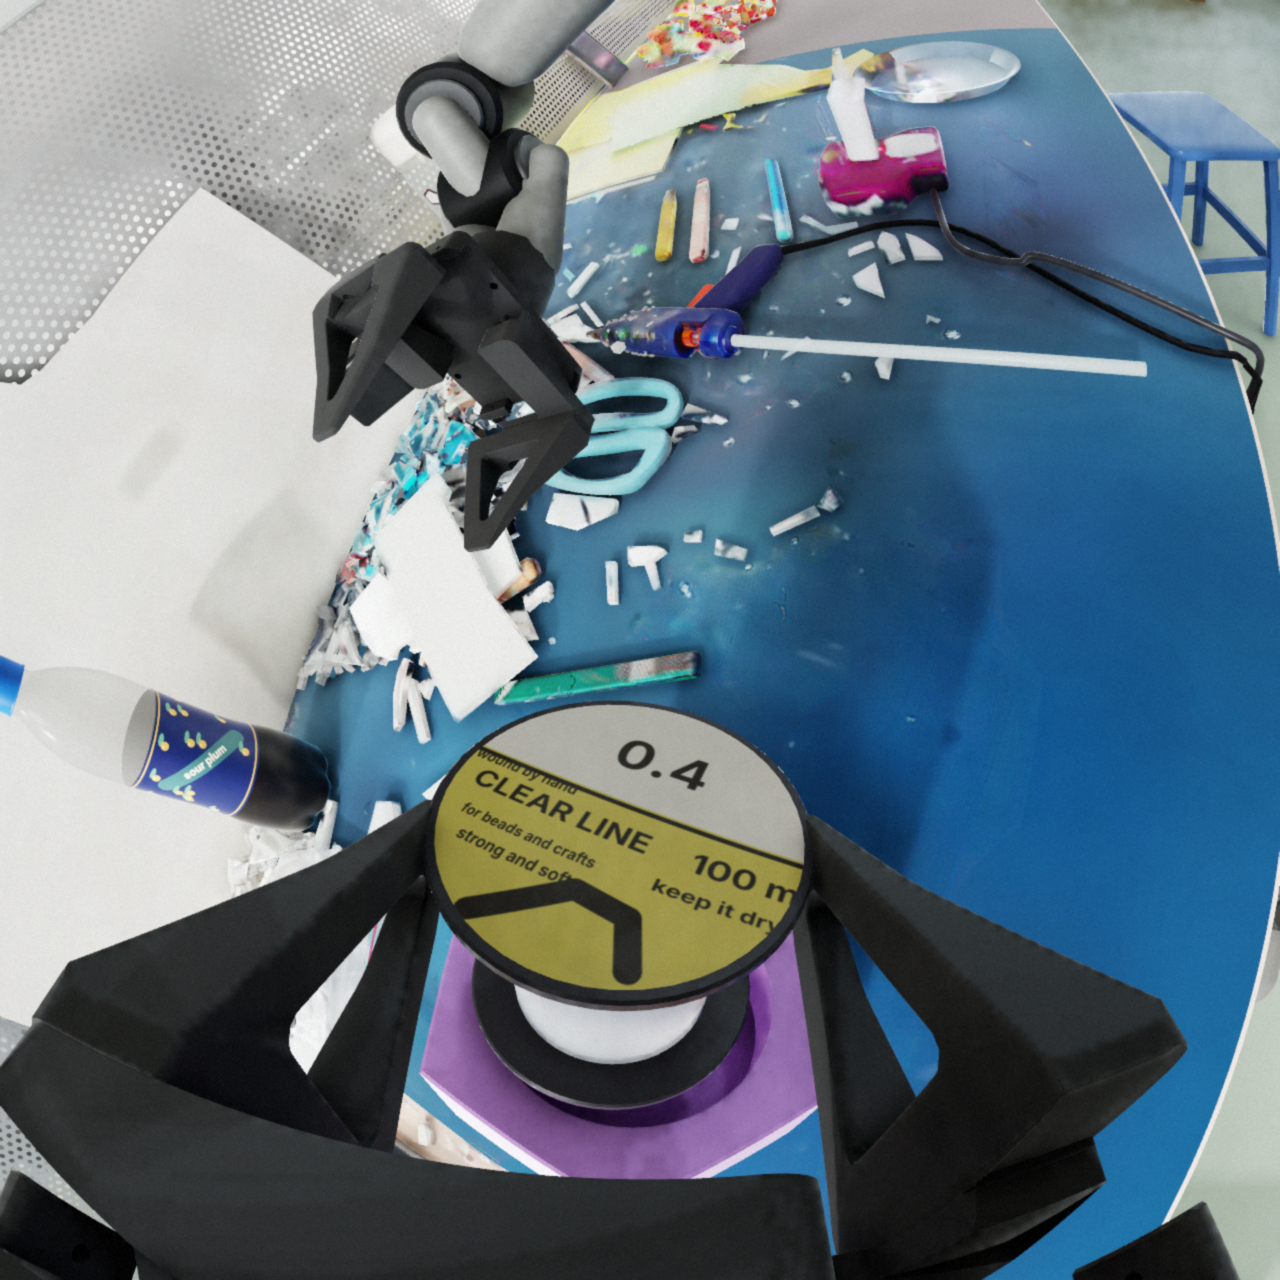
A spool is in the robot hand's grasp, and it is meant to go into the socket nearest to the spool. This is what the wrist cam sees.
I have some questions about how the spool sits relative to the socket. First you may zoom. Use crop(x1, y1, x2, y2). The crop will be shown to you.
crop(300, 620, 960, 1280)
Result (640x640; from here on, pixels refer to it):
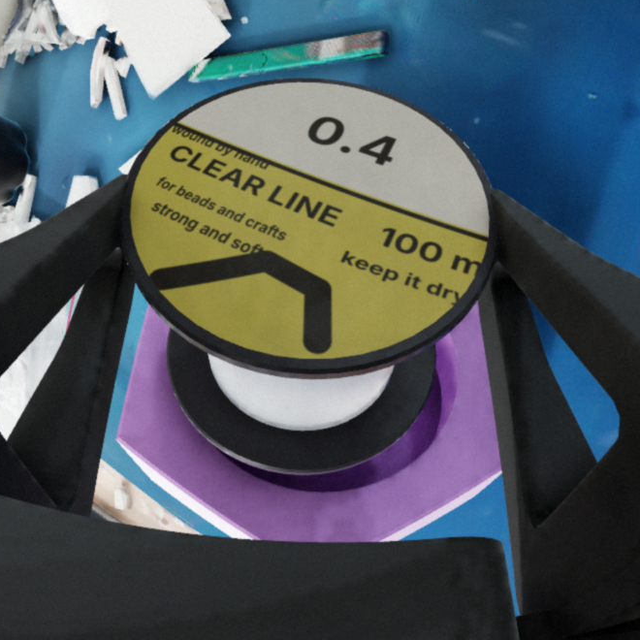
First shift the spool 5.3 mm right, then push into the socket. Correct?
Yes. It's already straight, so go ahead.
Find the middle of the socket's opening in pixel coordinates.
(321, 362)
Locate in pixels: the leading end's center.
(301, 350)
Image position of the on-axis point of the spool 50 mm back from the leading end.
(308, 239)
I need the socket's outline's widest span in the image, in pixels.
274 px
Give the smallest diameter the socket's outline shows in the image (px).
237 px
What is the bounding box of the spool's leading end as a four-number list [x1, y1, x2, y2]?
[168, 246, 433, 475]
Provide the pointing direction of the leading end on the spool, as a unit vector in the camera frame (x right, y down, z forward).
[-0.06, 0.84, 0.54]
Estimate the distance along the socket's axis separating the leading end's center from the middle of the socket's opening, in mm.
7.5 mm
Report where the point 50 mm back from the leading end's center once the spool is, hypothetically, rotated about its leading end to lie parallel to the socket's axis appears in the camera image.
(303, 241)
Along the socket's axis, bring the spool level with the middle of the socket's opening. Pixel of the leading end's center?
(301, 362)
